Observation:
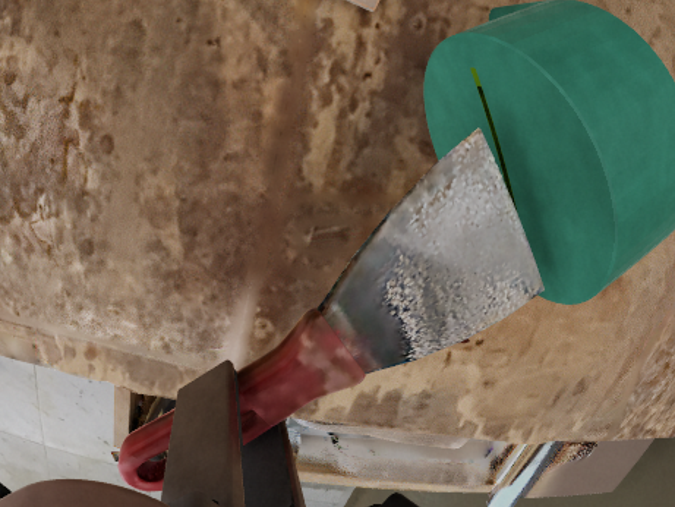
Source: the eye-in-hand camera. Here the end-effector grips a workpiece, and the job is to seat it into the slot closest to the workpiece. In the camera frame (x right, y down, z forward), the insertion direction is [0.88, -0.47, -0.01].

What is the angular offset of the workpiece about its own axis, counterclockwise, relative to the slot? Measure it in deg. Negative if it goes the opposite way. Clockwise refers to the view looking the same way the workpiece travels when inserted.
+1
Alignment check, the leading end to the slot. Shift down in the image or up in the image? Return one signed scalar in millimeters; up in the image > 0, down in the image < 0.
+17.2
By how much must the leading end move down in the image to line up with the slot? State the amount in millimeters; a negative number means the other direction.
-17.2
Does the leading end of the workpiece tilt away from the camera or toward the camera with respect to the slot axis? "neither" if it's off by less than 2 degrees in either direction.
toward
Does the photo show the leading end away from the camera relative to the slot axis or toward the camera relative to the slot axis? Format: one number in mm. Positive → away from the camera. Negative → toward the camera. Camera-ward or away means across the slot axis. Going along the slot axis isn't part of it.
-16.5
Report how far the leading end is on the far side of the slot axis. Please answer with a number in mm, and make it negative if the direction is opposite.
-16.5
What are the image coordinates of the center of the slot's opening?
(505, 175)
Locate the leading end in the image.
(517, 216)
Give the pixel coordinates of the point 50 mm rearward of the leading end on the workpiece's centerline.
(421, 288)
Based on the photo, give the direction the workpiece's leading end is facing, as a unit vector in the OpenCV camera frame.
[0.81, -0.57, -0.11]
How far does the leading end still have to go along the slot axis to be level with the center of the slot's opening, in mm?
14.1 mm
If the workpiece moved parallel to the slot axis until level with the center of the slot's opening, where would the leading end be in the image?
(542, 201)
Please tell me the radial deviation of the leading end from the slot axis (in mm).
23.8 mm
